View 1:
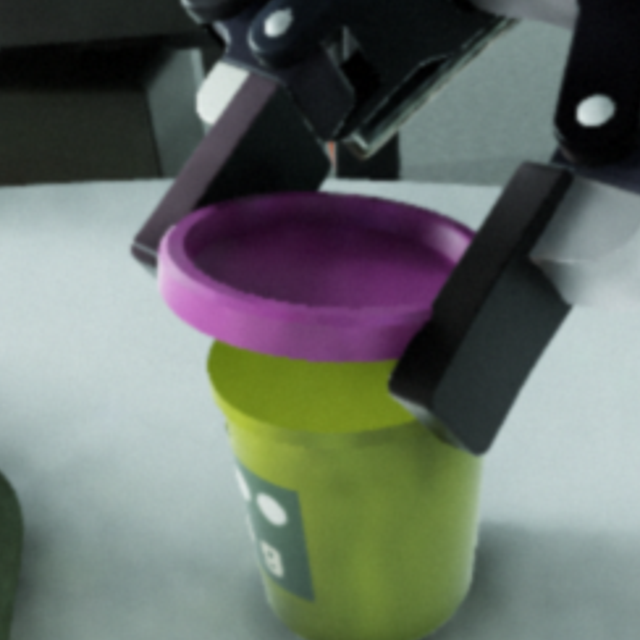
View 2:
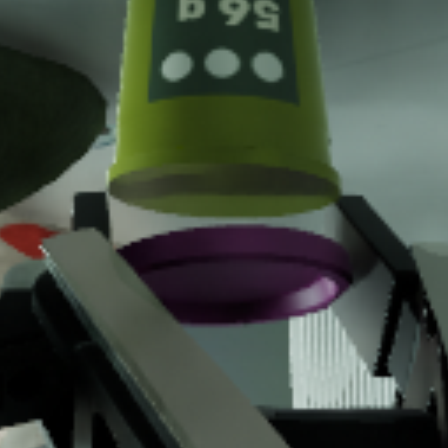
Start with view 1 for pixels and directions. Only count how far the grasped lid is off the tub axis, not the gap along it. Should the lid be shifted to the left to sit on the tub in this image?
No

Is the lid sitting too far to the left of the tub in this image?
Yes

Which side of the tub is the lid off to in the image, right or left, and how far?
Left, 2.8 mm

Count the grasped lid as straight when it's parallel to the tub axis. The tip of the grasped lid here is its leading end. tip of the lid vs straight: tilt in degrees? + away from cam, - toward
-4°

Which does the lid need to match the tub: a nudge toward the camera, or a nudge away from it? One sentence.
It needs a nudge away from the camera.

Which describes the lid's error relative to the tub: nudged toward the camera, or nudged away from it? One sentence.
It's nudged toward the camera.

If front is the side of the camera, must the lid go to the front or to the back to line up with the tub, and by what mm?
To the back, 5.2 mm.

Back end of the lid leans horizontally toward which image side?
Right

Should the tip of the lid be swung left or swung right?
It should be swung right.
